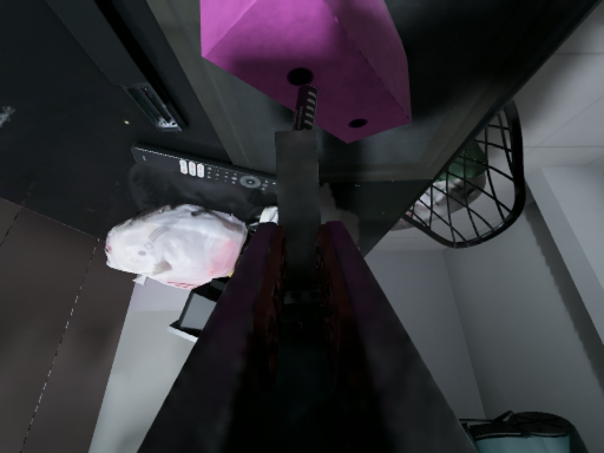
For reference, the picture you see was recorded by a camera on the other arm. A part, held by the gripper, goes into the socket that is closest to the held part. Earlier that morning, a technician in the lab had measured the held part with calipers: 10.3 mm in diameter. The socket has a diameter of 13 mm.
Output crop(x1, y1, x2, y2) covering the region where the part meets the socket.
crop(240, 0, 390, 150)
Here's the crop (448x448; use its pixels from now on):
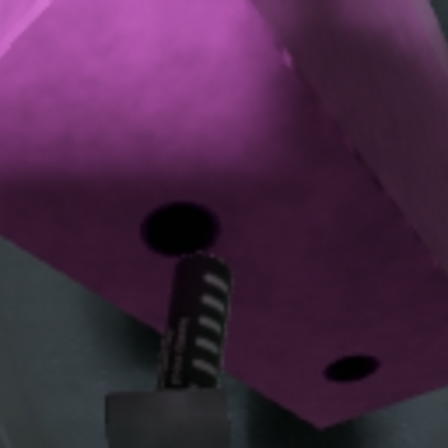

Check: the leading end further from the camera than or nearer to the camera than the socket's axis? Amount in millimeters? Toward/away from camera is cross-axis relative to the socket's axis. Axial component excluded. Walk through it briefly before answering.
Leading end at (203, 272), socket at (180, 231)
Gap along the axis ≈ 14.2 mm
Pushed straight in, it lands at (199, 190)
Its miss has a component of 39.8 px nearer to the camera
Scale that way ≈ 4.19 px/mm
Offset = 39.8 / 4.19 = 9.5 mm
Answer: 9.5 mm nearer

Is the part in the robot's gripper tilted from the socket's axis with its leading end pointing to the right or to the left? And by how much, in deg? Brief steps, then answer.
Leading end at (203, 272)
10 mm back along its center line: (195, 330)
If it were straight, that would be at (205, 331)
The difference has a component of 10.7 px to the left
At about 6.03 px/mm, that's 10.7 / 6.03 = 1.8 mm
Its tail end leans asin(1.8 / 10) = 10° that way, so its leading end points to the right
Answer: 10° right

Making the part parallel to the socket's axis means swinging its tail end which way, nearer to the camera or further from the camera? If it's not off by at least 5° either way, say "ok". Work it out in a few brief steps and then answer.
If it were straight, the part would be seen about 57° from end-on
It's seen about 56° from end-on
Its tail end leans 57 - 56 = 1° nearer to the camera, so its leading end points further from the camera
Answer: ok
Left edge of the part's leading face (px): (172, 269)
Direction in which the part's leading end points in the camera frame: [0.13, -0.99, 0.06]
